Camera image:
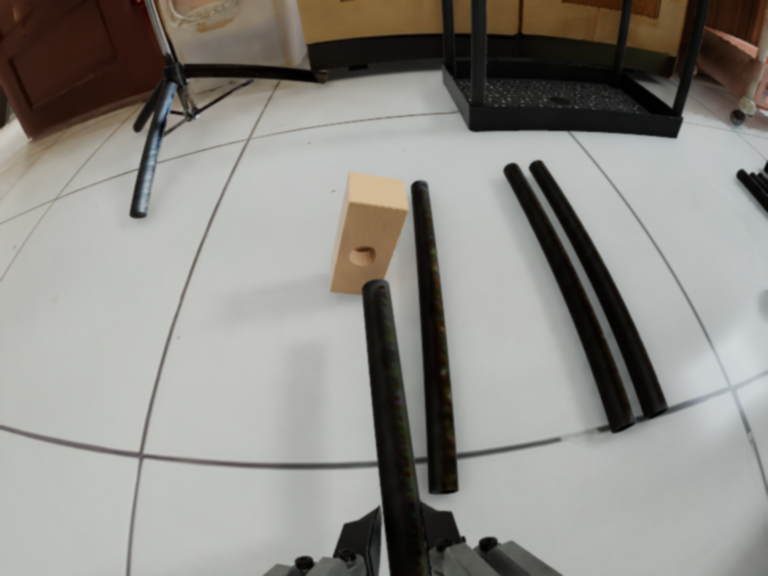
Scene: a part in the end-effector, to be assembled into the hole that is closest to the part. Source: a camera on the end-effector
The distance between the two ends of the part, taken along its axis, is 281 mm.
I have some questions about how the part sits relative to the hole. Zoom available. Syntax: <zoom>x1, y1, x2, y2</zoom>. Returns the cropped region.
<zoom>270, 200, 450, 380</zoom>
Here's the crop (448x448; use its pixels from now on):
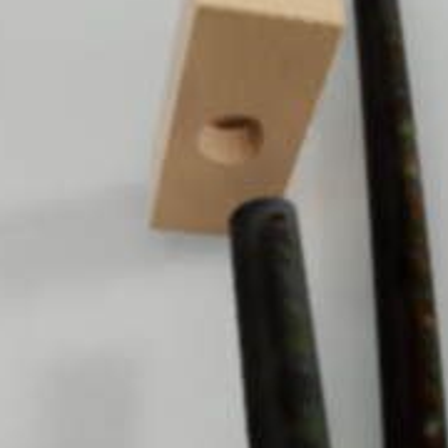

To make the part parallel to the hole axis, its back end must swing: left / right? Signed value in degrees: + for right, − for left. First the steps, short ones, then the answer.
Leading end at (263, 219)
50 mm back along its center line: (283, 385)
If it were straight, that would be at (277, 388)
The difference has a component of 5.7 px right
At about 4.43 px/mm, that's 5.7 / 4.43 = 1.3 mm
Its back end leans asin(1.3 / 50) = 1° that way, so its leading end points left
=> -1

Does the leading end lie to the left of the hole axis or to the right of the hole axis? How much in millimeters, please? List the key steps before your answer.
Leading end at (263, 219), hole at (231, 139)
Gap along the axis ≈ 27.8 mm
Pushed straight in, it lands at (257, 142)
Its miss has a component of 25.9 px right
Scale that way ≈ 3.61 px/mm
Offset = 25.9 / 3.61 = 7.2 mm
=> right, 7.2 mm

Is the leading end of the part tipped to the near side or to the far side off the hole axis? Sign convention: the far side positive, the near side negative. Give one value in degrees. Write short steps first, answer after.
Leading end at (263, 219)
50 mm back along its center line: (283, 385)
If it were straight, that would be at (277, 388)
The difference has a component of 2.7 px to the near side
At about 2.18 px/mm, that's 2.7 / 2.18 = 1.2 mm
Its back end leans asin(1.2 / 50) = 1° that way, so its leading end points to the far side
=> 1

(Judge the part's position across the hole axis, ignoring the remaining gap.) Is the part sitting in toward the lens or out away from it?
out

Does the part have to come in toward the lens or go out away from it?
in

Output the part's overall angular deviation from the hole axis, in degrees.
2°
